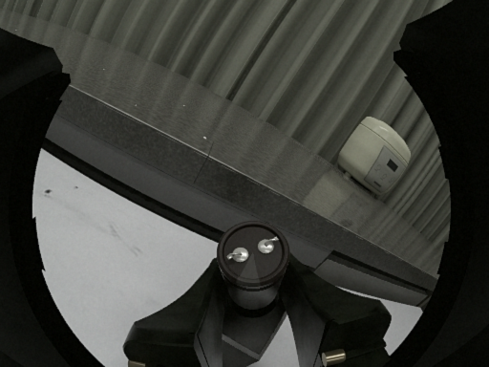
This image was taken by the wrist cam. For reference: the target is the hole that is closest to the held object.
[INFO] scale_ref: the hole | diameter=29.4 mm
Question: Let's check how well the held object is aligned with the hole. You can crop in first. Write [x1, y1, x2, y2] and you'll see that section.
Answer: [170, 177, 360, 367]
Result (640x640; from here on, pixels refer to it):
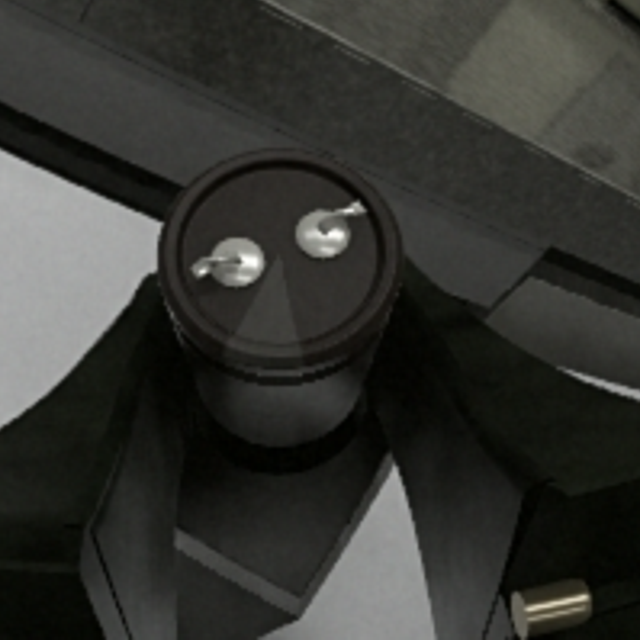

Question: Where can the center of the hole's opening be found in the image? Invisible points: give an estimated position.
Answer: [279, 394]

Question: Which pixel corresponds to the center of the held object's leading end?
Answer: [279, 368]

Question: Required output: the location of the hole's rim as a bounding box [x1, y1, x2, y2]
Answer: [193, 321, 366, 474]

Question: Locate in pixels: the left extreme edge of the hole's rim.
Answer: [193, 399]

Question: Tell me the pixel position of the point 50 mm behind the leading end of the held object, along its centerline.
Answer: [280, 244]

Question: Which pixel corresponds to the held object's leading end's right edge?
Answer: [362, 361]

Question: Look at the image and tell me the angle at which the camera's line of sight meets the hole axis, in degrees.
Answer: 23 deg

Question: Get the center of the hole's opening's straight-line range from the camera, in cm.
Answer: 13.3 cm

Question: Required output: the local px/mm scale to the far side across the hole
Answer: 5.2

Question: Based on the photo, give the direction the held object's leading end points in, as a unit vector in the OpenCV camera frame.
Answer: [0.03, 0.67, 0.74]

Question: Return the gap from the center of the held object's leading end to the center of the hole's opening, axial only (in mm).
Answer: 2.5 mm

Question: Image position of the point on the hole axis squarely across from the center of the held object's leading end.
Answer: [279, 389]

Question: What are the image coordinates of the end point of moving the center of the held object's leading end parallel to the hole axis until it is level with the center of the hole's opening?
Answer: [280, 374]

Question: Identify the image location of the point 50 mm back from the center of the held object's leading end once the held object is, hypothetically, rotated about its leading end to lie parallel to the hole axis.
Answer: [267, 189]

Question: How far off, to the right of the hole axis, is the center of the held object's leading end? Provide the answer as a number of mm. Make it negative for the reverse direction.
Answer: 0.3

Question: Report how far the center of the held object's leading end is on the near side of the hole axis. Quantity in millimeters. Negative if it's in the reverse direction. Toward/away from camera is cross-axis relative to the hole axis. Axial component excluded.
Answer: -4.0

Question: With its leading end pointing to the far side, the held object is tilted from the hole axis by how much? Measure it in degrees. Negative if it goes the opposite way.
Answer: 9

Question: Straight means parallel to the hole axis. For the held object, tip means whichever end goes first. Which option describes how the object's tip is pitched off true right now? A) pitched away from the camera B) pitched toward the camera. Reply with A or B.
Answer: A

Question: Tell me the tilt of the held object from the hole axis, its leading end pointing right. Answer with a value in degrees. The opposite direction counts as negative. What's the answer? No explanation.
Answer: -1
